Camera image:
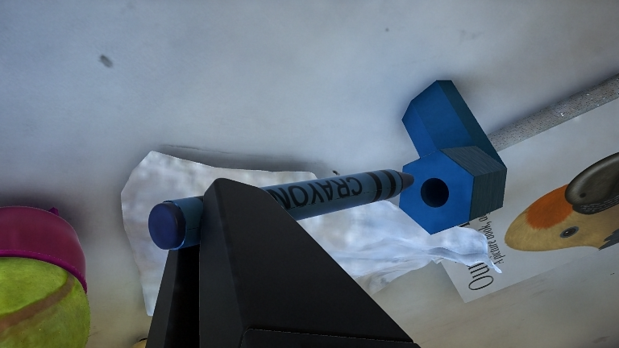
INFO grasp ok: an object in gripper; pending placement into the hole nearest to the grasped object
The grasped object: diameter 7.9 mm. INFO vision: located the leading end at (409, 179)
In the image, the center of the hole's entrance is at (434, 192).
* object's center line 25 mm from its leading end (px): (363, 188)
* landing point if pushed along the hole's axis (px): (447, 172)
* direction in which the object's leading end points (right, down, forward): [0.60, -0.08, 0.79]
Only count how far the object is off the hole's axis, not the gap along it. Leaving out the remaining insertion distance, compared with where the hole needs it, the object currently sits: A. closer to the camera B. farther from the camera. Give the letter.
A
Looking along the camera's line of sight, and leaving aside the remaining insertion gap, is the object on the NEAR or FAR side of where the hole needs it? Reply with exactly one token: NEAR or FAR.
NEAR
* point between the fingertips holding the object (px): (223, 211)
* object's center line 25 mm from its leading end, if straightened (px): (365, 188)
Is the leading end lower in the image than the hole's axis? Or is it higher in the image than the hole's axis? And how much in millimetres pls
higher, 5.7 mm
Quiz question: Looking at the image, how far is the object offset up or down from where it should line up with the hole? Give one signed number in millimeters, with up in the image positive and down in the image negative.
+5.7 mm
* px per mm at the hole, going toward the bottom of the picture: 3.0
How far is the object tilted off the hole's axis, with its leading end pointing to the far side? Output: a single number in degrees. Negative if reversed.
-1
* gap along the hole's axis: 29.2 mm
